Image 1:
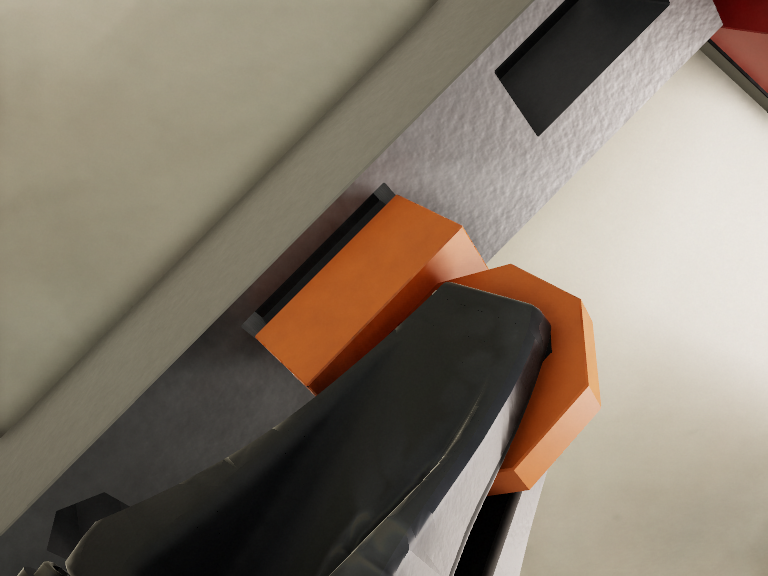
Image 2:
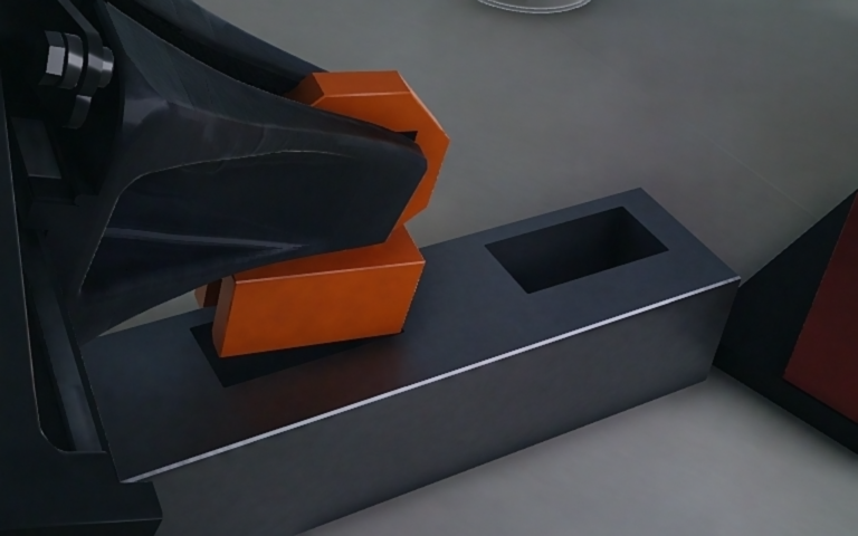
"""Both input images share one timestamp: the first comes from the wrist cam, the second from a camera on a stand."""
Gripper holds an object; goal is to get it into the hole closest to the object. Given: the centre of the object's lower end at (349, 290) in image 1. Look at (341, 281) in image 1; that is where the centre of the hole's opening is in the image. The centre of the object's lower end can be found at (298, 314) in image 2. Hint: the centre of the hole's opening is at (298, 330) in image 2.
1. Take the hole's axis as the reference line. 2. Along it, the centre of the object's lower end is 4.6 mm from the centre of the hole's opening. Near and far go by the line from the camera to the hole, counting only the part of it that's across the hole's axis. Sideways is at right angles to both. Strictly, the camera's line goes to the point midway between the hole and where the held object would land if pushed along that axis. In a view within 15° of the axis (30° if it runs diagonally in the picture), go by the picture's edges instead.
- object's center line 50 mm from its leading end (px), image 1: (517, 408)
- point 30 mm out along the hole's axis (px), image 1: (402, 346)
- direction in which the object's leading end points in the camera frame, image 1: [-0.55, -0.36, 0.75]
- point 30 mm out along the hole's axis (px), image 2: (302, 217)
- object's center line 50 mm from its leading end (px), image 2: (350, 122)
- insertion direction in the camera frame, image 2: [-0.10, 0.77, 0.63]
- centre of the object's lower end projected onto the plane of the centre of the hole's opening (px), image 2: (298, 330)
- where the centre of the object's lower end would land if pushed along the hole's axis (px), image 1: (341, 282)

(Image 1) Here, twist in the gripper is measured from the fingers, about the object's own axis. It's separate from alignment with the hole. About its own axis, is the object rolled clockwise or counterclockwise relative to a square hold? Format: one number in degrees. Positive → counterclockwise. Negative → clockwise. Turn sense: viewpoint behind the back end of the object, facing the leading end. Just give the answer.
0

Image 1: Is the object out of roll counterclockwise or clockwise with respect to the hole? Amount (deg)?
clockwise, 5°

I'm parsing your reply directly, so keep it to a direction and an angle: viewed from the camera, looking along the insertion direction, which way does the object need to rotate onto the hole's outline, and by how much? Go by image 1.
counterclockwise 5°

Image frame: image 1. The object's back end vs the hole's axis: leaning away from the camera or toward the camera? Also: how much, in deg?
away, 6°

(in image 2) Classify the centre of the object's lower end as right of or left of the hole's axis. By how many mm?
0.0 mm
